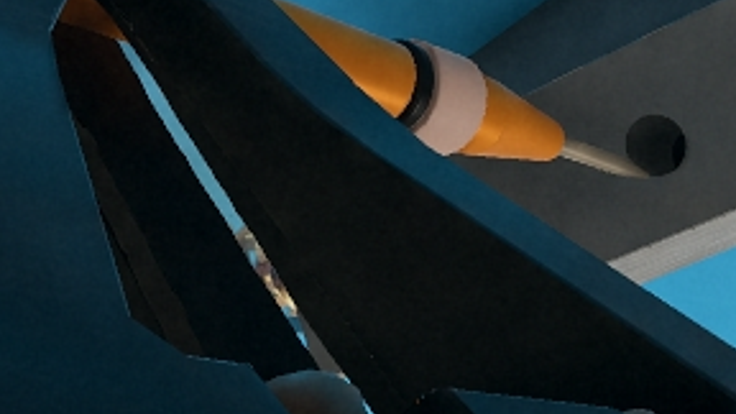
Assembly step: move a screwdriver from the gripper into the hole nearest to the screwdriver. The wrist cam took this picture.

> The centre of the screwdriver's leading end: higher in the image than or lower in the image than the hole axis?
lower
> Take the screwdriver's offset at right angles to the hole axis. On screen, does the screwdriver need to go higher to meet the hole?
Yes
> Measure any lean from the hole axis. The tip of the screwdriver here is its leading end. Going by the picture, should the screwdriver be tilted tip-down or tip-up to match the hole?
tip-up
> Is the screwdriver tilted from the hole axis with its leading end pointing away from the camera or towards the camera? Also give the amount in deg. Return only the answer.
19° towards
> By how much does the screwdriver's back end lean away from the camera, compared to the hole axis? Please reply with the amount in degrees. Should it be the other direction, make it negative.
19
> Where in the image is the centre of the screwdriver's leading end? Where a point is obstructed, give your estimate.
(646, 175)
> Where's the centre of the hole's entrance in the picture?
(655, 145)
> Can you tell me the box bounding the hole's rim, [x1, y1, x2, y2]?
[625, 114, 686, 176]
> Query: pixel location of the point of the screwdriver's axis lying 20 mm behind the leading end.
(537, 136)
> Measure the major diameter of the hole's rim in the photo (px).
63
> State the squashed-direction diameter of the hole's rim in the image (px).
60
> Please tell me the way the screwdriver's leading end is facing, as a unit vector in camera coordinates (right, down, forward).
[0.75, 0.34, 0.57]
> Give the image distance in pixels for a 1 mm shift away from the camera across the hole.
8.4
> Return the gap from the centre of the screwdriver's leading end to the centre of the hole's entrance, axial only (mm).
2
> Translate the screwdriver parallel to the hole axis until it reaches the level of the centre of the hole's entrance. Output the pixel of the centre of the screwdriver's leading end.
(651, 176)
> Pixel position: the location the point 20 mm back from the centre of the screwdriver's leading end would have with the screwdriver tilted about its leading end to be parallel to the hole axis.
(588, 166)
